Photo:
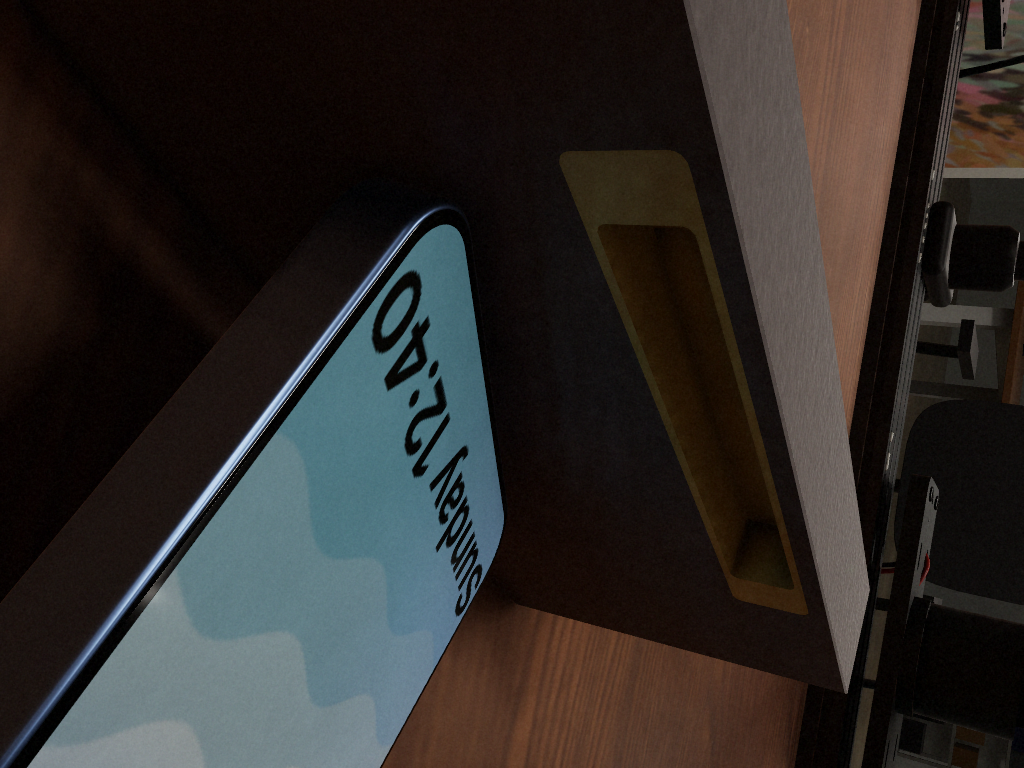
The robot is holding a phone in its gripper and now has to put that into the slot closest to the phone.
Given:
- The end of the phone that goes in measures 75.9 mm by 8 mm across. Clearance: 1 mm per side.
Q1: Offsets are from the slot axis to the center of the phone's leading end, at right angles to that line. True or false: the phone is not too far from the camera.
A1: True

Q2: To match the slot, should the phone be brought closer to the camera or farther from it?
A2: Farther

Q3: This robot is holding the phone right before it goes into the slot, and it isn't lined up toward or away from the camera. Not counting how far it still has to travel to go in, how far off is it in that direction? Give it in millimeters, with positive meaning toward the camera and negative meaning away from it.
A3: +2.7 mm

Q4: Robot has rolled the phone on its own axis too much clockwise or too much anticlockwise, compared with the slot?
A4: clockwise

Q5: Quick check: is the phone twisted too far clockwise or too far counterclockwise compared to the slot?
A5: clockwise

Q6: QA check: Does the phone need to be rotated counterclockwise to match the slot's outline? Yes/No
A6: Yes

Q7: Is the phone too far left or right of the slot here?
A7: left

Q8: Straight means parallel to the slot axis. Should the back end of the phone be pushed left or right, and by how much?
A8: Right, 5°

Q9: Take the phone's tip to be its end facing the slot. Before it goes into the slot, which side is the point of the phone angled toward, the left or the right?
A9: It's angled toward the right.

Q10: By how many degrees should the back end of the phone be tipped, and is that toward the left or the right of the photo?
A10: 5°, toward the right.
